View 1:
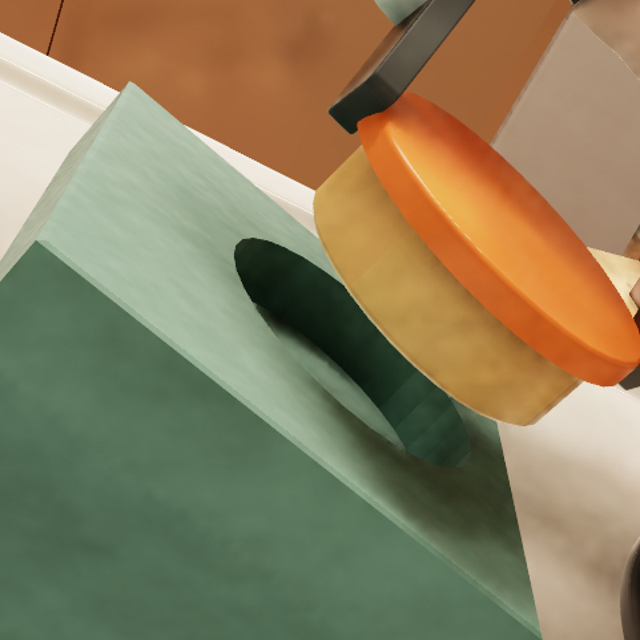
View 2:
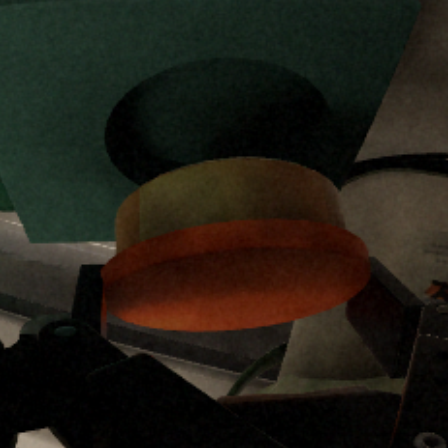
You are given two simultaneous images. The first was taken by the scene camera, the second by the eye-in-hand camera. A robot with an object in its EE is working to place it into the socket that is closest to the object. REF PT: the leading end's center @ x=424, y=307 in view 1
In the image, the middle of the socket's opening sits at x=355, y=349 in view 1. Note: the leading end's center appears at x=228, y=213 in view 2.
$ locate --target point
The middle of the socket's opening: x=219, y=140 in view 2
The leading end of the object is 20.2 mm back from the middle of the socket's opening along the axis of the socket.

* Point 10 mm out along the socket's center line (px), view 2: x=222, y=167

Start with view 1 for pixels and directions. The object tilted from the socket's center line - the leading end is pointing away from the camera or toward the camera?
Away

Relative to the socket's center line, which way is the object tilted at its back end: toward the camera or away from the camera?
Toward
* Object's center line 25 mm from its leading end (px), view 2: x=236, y=291

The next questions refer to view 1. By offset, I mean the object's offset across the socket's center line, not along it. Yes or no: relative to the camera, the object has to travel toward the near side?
No

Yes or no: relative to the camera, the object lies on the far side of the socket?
No
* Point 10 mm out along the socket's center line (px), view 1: x=385, y=318

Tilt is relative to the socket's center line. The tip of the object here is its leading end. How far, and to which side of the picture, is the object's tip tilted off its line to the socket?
3° to the left

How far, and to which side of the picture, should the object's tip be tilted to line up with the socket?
3° to the right

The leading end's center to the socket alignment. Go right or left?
Left

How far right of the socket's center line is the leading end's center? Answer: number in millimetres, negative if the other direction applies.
4.4
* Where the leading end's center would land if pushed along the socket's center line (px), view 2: x=222, y=159
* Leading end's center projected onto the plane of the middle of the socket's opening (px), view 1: x=362, y=371
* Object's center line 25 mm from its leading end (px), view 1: x=508, y=229

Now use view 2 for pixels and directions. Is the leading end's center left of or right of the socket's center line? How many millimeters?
Right, 0.3 mm

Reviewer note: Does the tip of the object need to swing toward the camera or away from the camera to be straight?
The tip needs to swing 5° away from the camera.

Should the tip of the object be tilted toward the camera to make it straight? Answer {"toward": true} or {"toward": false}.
{"toward": false}
